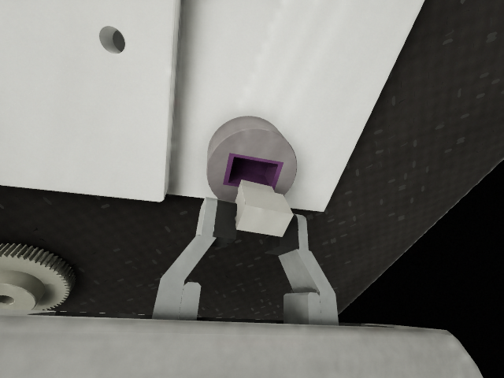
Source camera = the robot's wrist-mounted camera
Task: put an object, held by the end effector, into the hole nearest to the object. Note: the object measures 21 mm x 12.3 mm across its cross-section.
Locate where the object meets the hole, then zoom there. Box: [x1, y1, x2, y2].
[200, 140, 320, 260]
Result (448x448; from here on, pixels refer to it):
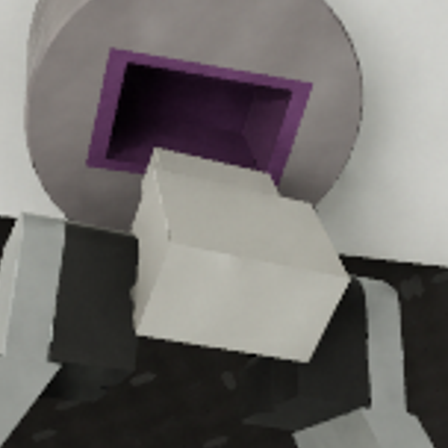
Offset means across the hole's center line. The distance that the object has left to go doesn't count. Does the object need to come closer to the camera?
Yes.
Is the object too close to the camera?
No.
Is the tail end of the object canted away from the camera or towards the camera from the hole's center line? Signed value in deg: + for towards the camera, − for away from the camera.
0
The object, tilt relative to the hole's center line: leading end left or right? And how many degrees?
left, 1°
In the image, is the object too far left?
Yes
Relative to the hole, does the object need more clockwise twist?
No.
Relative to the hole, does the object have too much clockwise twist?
Yes.
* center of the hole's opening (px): (198, 125)
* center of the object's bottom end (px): (203, 186)
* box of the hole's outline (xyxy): [105, 62, 293, 181]
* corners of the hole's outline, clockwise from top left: (126, 62), (293, 90), (263, 181), (105, 159)
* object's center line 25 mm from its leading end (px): (242, 301)
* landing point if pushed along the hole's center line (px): (195, 159)
